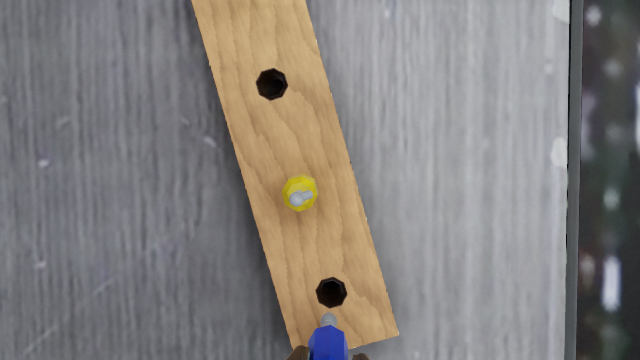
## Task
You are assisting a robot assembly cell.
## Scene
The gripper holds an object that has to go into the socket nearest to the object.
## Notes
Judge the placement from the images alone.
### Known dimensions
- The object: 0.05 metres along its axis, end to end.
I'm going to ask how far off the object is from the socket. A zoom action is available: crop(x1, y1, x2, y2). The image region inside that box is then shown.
crop(300, 230, 430, 360)
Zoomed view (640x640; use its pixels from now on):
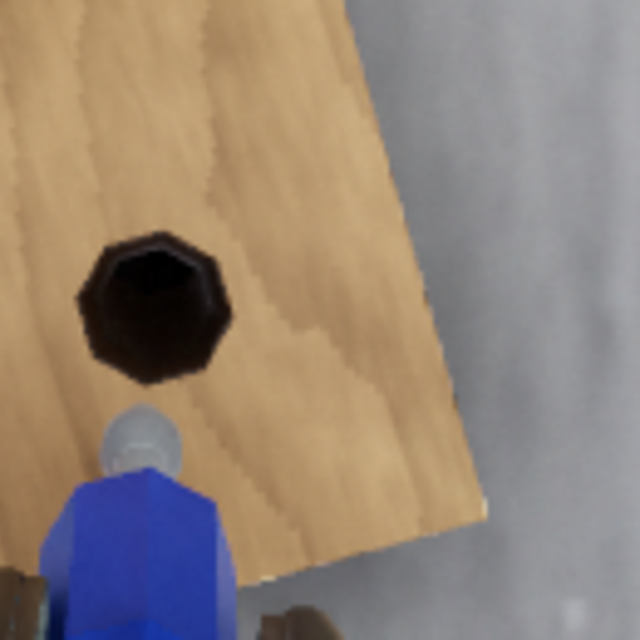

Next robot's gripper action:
Swing the object's back end 8° up in the image, pivoting on its leading end. Move the object 0.7 mm right and 2.0 mm up in the image. Then push it straight in.
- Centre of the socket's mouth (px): (154, 308)
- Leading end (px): (142, 414)
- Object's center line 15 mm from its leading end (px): (138, 536)
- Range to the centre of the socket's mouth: 18.9 cm
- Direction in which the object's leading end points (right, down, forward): [0.03, -0.20, 0.98]
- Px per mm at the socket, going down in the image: 16.3

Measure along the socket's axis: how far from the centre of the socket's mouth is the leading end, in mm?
Hard to tell from nearly end-on: probably 9 to 29 mm. A look from the side would help.
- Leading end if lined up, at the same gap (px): (156, 379)
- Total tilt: 8°
